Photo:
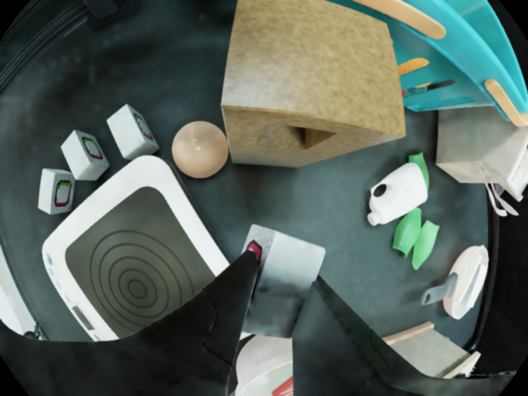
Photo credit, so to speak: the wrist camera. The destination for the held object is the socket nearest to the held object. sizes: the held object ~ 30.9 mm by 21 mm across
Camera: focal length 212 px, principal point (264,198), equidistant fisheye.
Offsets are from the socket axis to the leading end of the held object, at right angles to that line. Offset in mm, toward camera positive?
-5.4 mm

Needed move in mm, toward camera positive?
5.4 mm

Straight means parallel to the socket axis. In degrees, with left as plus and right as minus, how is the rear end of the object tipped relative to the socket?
+15°

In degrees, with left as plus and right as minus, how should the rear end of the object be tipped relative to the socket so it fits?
-15°

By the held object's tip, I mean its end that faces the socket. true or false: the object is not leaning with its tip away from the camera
false

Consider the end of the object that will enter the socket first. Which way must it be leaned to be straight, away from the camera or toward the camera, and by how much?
Toward the camera, 13°

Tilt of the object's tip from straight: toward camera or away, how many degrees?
Away, 13°
